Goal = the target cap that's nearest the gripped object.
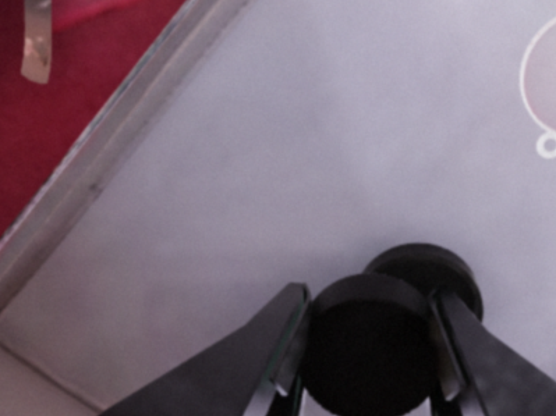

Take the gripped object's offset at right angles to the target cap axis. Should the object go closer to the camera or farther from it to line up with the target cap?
Closer

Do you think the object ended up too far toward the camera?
No

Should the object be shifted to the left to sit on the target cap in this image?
No

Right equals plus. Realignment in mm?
11.5 mm

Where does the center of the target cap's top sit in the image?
[418, 314]

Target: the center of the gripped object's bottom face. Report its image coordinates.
[370, 333]

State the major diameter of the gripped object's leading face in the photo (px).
135 px

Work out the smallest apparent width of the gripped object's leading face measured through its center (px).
118 px

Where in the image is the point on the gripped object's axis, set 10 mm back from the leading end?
[369, 356]

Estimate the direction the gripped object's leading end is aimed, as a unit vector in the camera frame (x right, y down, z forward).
[0.00, -0.33, 0.94]

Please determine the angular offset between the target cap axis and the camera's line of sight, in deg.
29°

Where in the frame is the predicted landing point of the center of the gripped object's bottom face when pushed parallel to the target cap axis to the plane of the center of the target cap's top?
[370, 319]
